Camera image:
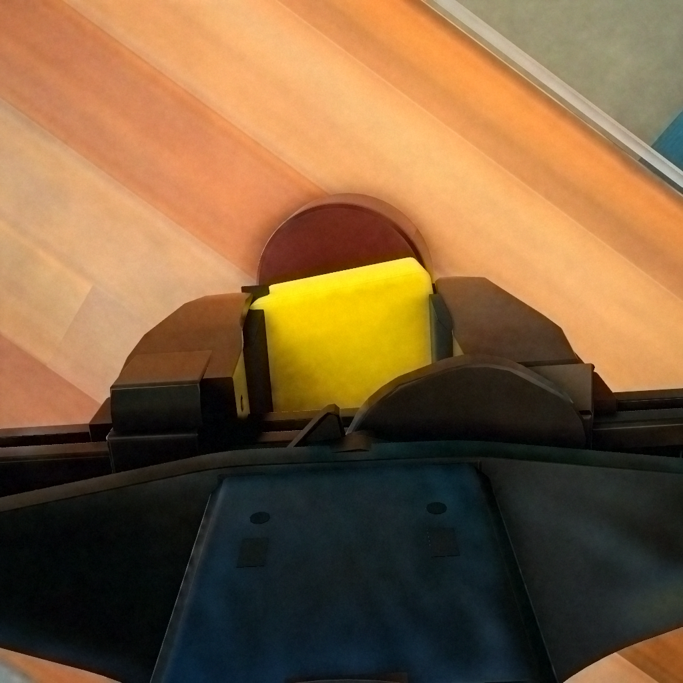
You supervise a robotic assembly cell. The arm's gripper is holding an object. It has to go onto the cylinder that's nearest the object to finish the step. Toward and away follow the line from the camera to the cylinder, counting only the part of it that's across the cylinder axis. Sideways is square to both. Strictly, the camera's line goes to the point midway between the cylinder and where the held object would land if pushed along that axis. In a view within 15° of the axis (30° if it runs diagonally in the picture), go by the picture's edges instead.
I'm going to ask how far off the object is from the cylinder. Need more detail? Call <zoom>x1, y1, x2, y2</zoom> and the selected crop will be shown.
<zoom>150, 90, 570, 510</zoom>
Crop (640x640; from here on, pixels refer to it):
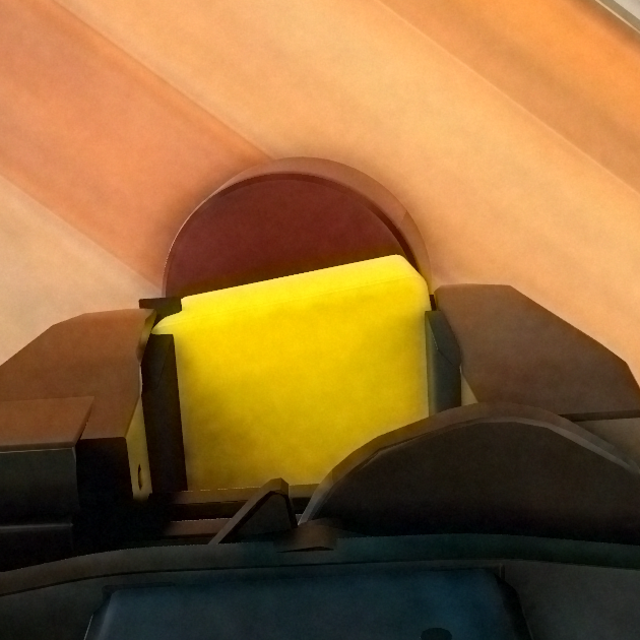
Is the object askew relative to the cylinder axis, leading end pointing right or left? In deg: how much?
left, 3 degrees
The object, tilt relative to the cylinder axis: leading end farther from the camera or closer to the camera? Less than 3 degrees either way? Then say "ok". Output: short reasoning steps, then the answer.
If it were straight, the object would be seen about 22° from end-on
It's seen about 10° from end-on
Its rear end leans 22 - 10 = 12° closer to the camera, so its leading end points farther from the camera
Answer: farther
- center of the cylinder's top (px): [289, 308]
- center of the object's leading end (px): [312, 384]
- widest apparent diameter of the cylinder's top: 267 px
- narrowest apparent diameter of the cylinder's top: 251 px
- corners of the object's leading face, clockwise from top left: [176, 297], [404, 251], [445, 469], [223, 511]
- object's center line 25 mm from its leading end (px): [311, 425]
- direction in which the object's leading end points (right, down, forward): [0.02, -0.18, 0.98]
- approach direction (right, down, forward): [0.17, -0.34, 0.93]
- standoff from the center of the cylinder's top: 33.0 mm
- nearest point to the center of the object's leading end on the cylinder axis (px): [245, 379]
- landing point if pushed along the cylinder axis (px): [346, 312]
